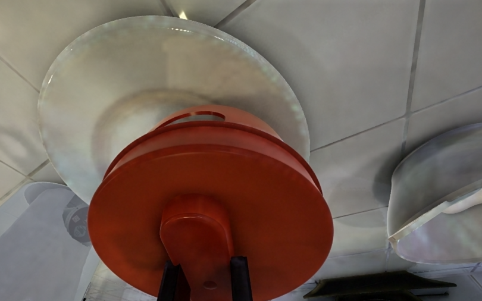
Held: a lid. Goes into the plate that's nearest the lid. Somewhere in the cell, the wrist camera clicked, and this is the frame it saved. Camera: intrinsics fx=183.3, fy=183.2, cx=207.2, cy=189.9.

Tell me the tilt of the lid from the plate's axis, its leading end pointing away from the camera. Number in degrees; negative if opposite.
11
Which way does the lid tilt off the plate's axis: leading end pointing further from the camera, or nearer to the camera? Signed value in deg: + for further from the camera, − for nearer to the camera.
11
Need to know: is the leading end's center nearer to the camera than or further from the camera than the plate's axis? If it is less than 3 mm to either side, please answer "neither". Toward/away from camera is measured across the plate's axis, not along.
nearer
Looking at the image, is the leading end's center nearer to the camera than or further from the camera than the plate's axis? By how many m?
nearer, 0.0142 m
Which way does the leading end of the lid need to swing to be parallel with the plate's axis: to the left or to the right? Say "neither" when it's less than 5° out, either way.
neither
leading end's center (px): (211, 187)
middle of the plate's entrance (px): (177, 182)
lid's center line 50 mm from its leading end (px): (207, 239)
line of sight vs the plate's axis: 45°
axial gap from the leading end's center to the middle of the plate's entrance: 0.0139 m
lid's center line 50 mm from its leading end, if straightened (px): (206, 248)
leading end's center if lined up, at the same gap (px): (174, 193)
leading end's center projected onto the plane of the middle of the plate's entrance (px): (212, 175)
